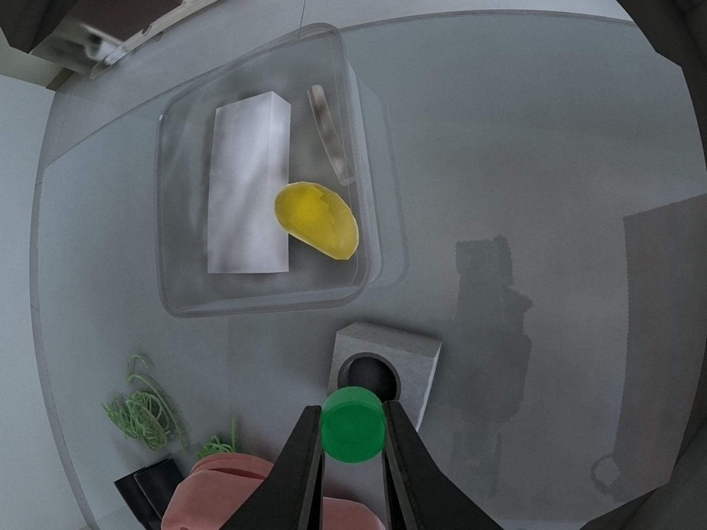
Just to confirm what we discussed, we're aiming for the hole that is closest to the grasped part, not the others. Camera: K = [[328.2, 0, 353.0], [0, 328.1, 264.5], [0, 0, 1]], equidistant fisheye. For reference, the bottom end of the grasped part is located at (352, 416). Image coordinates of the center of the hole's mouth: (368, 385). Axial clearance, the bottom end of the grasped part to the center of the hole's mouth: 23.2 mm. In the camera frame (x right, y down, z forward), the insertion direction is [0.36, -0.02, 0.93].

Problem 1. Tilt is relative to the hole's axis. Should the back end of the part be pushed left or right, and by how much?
Left, 22°
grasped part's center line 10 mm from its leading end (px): (353, 430)
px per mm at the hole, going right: 2.5
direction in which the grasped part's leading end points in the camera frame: [-0.02, 0.00, 1.00]
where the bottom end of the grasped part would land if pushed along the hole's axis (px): (374, 390)
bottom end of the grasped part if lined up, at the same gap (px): (345, 410)
